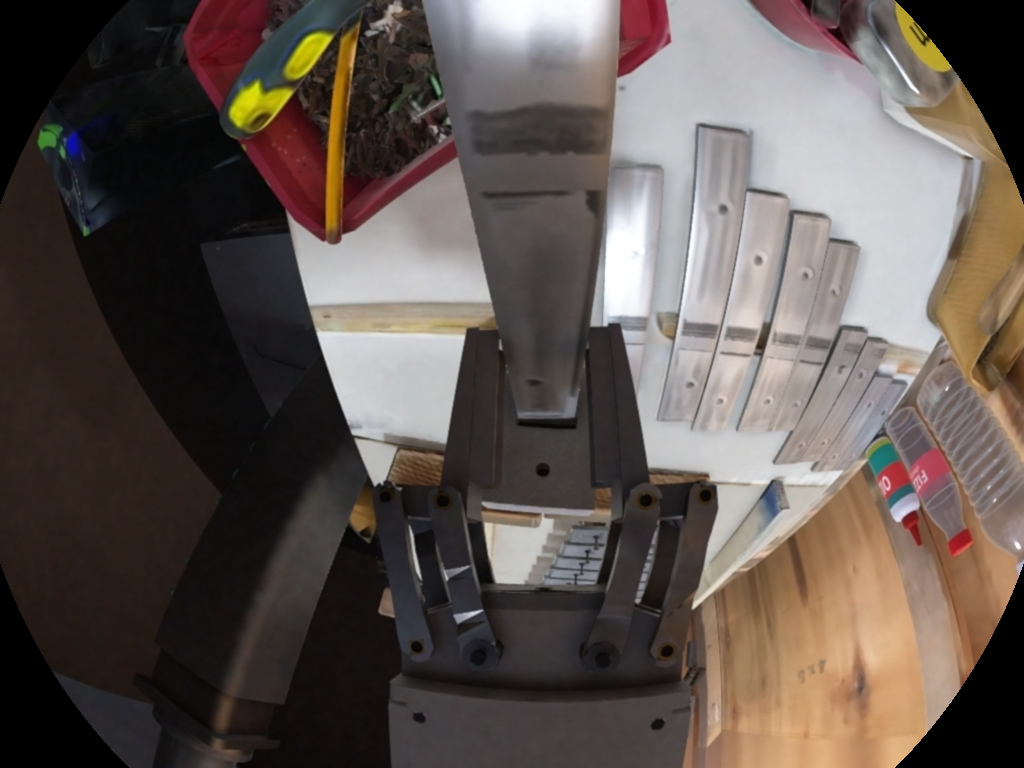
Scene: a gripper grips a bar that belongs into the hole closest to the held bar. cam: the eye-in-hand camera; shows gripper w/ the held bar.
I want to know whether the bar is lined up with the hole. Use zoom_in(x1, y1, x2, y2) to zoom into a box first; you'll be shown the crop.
zoom_in(450, 290, 640, 480)
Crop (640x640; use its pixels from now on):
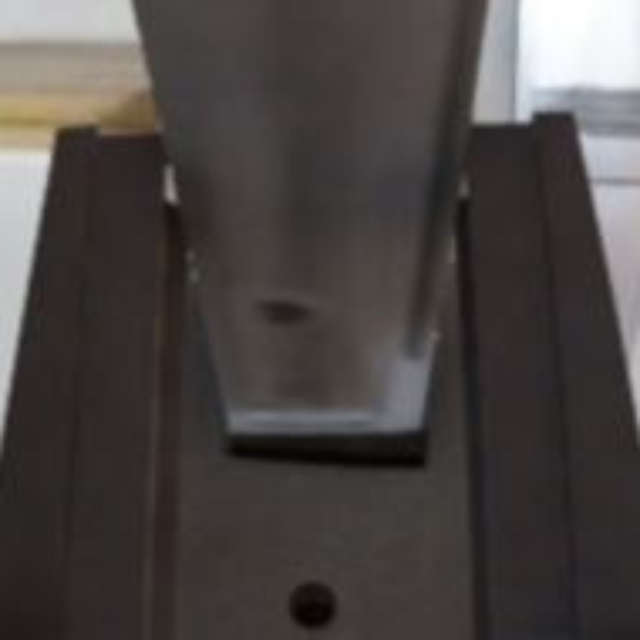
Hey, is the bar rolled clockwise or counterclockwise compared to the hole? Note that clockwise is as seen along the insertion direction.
counterclockwise
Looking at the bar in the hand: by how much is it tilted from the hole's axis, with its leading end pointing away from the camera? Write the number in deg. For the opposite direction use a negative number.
-0.3
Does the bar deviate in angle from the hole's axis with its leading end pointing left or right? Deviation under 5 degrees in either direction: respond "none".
none
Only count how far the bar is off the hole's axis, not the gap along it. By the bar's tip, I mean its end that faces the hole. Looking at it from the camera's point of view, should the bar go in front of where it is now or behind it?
front
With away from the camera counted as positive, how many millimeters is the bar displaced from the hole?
3.5 mm
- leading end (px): (324, 417)
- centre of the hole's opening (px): (325, 443)
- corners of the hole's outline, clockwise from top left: (224, 414), (430, 427), (428, 472), (220, 458)
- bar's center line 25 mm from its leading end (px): (323, 361)
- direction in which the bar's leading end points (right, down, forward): [0.09, 0.42, 0.90]
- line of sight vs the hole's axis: 18.9 degrees
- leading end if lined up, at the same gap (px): (325, 436)
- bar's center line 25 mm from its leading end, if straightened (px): (322, 361)
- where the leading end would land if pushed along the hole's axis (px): (324, 424)
